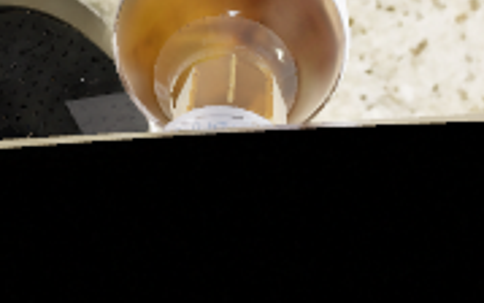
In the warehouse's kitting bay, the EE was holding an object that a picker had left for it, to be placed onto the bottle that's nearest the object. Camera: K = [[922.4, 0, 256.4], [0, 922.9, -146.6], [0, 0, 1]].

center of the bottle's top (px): (227, 153)
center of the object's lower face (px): (222, 174)
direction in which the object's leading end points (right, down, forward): [0.03, -0.26, 0.97]
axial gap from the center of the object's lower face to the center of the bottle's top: 15.5 mm
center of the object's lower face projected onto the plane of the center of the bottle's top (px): (226, 134)
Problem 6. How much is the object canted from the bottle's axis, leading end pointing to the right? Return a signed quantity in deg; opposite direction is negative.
+1
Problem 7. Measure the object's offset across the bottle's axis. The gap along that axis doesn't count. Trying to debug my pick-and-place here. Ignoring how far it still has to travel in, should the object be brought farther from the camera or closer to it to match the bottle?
Farther
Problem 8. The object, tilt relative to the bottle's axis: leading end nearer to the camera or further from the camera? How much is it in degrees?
nearer, 2°
